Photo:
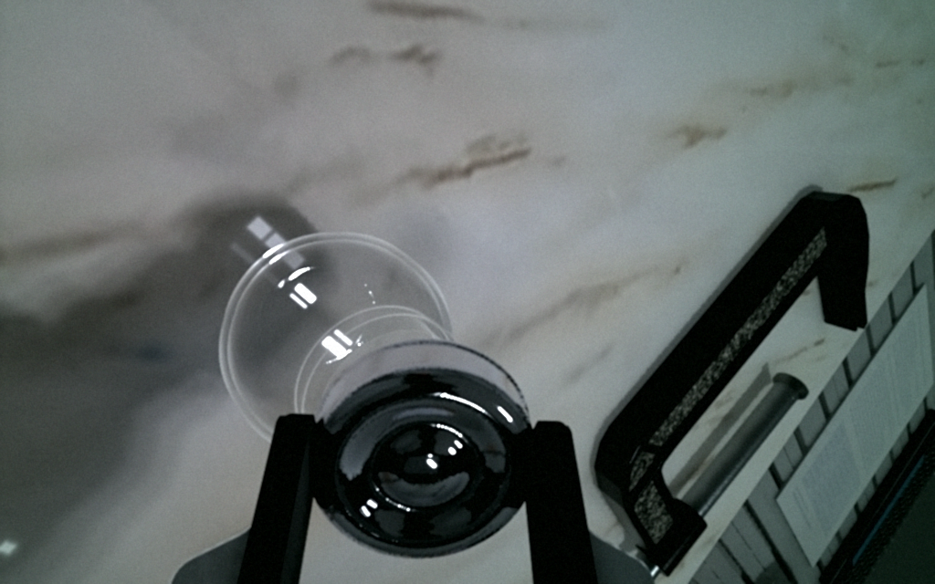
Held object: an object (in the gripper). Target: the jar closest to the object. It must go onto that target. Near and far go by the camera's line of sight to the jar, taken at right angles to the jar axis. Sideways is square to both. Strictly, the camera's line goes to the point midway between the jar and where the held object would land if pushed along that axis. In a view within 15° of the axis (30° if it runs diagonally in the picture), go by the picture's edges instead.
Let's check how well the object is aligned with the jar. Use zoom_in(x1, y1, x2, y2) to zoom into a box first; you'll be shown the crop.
zoom_in(220, 250, 550, 580)
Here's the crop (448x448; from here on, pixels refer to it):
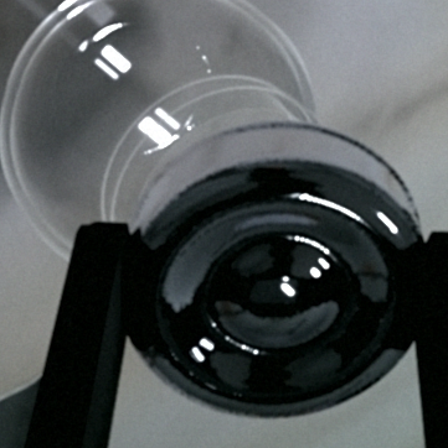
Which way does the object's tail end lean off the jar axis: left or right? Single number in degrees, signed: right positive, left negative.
-22
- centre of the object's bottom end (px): (277, 251)
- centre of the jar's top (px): (242, 211)
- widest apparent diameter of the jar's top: 246 px
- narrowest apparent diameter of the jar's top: 189 px
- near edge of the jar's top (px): (172, 133)
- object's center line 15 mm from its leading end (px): (278, 306)
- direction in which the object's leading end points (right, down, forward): [-0.10, -0.33, 0.94]
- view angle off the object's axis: 35°
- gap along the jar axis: 15.9 mm
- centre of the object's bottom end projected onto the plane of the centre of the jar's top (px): (241, 211)
